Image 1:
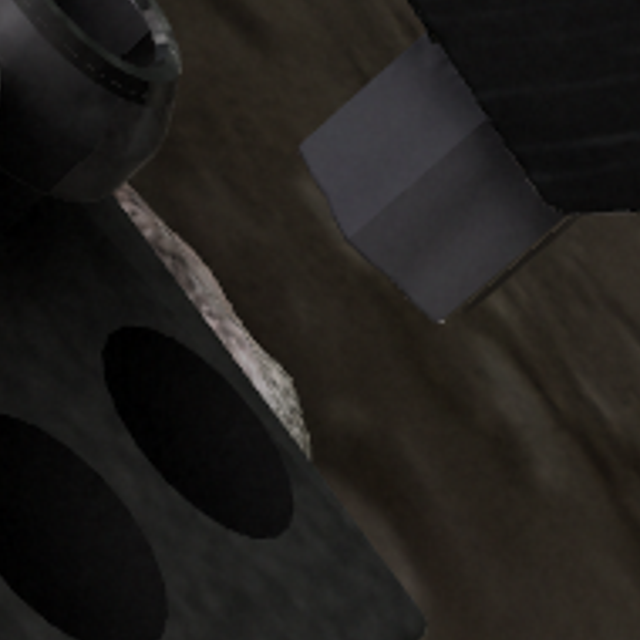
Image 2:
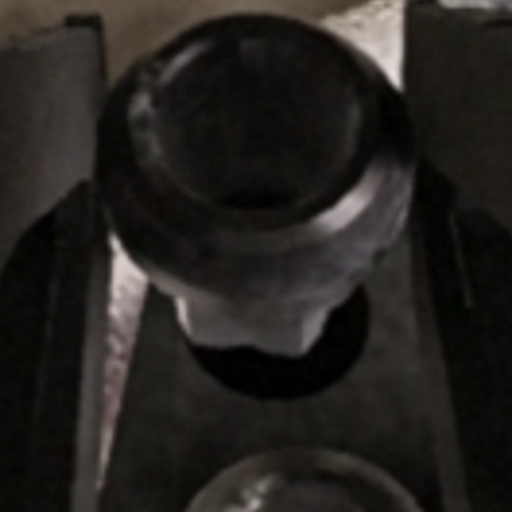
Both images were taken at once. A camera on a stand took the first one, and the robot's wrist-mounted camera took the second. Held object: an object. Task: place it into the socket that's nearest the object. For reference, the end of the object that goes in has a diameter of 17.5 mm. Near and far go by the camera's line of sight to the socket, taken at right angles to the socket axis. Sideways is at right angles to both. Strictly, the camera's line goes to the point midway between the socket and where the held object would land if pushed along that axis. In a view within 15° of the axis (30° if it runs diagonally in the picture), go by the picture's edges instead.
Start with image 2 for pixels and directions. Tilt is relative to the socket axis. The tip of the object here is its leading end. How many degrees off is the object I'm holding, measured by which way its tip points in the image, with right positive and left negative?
4.4°
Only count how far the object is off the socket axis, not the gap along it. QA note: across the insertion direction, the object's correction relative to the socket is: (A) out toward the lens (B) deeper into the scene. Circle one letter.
B
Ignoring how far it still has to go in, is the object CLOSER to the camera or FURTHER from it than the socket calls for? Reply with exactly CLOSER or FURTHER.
CLOSER
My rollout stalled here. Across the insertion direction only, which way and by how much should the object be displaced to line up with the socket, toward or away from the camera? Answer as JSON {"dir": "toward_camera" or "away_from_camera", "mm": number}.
{"dir": "away_from_camera", "mm": 3}
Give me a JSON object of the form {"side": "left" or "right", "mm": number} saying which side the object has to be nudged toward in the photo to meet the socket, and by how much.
{"side": "right", "mm": 2}
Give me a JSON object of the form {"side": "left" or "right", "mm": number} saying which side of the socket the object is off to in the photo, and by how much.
{"side": "left", "mm": 2}
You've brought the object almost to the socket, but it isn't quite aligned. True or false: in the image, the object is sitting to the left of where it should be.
True
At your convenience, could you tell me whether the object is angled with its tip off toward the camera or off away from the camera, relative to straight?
Away
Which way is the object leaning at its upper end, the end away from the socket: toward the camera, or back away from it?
Toward the camera
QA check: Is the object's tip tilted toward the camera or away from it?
The tip is tilted 1.5° away from the camera.
